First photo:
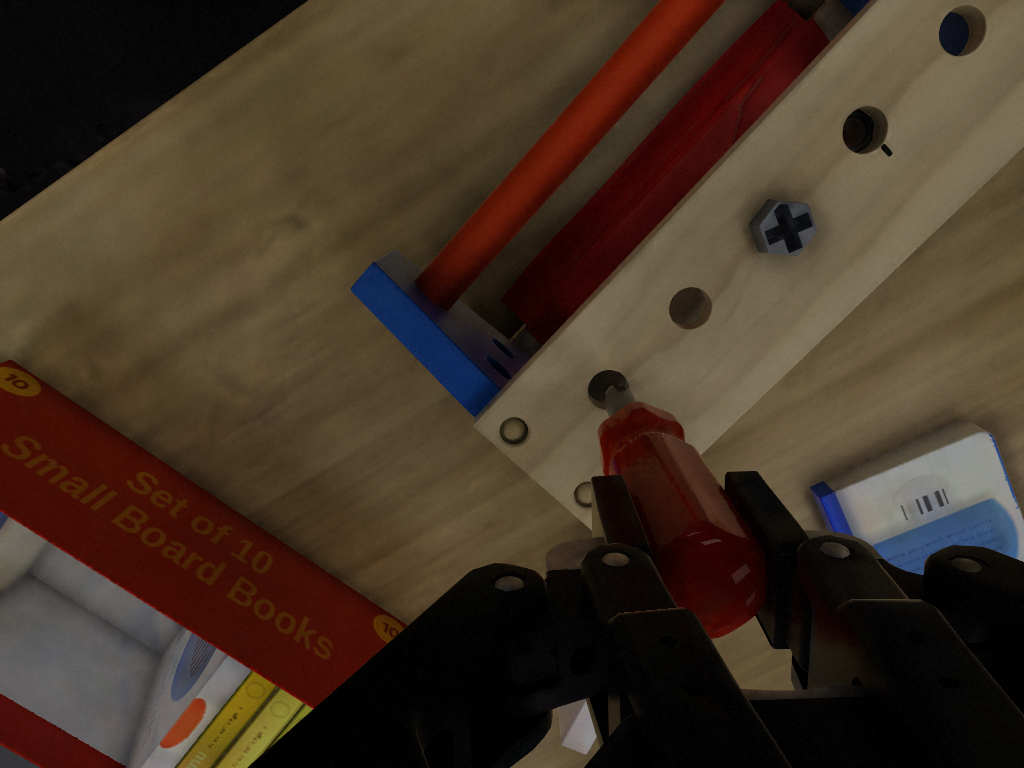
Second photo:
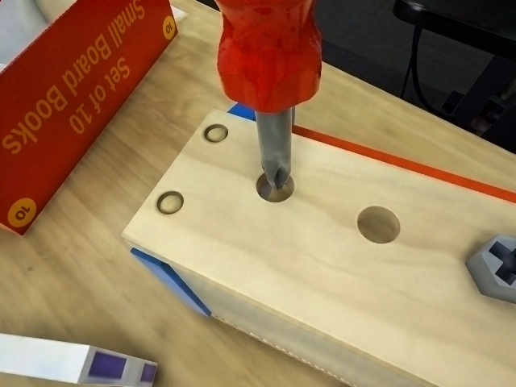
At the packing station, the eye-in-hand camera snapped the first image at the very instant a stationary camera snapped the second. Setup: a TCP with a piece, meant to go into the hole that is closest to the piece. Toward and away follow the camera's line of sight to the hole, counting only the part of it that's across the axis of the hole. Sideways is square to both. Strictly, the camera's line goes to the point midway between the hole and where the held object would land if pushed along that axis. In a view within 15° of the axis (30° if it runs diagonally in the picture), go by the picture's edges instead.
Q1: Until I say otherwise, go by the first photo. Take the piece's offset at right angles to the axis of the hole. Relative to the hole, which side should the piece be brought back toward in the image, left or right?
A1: Left
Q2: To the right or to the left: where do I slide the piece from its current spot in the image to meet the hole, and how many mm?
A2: To the left, 1.6 mm
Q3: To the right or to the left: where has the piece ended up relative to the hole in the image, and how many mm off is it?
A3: To the right, 1.6 mm
